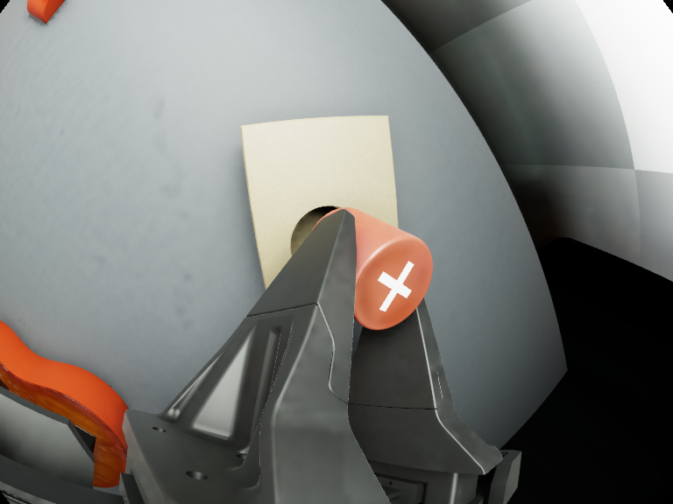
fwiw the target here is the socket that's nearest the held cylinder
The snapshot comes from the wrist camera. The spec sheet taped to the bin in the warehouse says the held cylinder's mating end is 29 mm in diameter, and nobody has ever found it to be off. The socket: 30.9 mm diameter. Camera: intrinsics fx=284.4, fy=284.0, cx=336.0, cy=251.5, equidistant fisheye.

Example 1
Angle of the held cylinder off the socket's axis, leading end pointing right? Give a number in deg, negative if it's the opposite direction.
-12.1
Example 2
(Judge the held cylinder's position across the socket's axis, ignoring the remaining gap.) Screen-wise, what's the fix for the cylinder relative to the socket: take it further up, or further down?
Take it further down on the screen.
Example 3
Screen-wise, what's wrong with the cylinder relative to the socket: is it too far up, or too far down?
It's too far up on the screen.
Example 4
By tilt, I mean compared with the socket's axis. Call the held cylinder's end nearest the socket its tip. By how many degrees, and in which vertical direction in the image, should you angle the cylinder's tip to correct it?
8.9° down
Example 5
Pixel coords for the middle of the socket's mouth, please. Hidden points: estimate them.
(329, 245)
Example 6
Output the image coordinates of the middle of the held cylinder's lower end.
(341, 246)
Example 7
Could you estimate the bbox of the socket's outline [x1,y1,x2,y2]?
[290, 205, 365, 282]
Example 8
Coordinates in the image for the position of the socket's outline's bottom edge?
(329, 282)
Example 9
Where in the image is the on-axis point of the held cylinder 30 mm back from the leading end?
(394, 282)
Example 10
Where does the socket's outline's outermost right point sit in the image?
(366, 242)
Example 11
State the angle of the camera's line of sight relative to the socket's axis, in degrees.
19.5°
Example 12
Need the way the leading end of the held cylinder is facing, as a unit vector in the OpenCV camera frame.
[-0.48, -0.36, 0.80]
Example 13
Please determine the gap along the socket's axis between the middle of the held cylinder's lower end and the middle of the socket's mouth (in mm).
10.6 mm
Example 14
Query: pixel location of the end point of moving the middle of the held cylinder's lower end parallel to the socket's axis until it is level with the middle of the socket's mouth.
(333, 240)
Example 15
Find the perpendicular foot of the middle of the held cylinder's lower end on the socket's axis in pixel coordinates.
(337, 251)
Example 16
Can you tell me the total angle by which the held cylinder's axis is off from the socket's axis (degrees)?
15.1°
